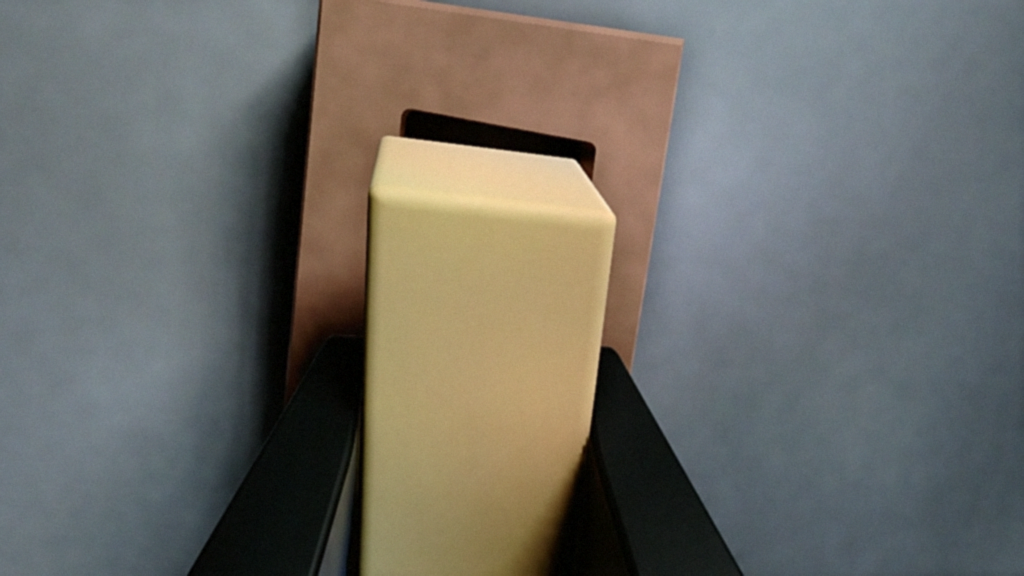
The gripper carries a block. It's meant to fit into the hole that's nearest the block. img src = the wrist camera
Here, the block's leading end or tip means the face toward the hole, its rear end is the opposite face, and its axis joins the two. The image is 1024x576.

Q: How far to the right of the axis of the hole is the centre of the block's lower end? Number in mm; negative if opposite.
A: -1.5

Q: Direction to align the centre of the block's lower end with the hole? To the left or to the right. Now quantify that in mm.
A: 1.5 mm right

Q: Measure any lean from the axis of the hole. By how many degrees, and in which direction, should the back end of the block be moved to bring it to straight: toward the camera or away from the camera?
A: 12°, toward the camera

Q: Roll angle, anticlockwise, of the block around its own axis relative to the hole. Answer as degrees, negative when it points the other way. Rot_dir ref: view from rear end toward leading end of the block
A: 3

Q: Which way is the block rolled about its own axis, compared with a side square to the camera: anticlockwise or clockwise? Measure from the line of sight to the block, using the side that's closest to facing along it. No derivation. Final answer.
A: Clockwise
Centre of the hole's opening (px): [474, 359]
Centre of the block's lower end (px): [464, 384]
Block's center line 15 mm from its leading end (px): [471, 451]
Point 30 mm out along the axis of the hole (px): [483, 436]
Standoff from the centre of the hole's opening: 11.9 mm
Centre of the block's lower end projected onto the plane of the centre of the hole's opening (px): [463, 359]
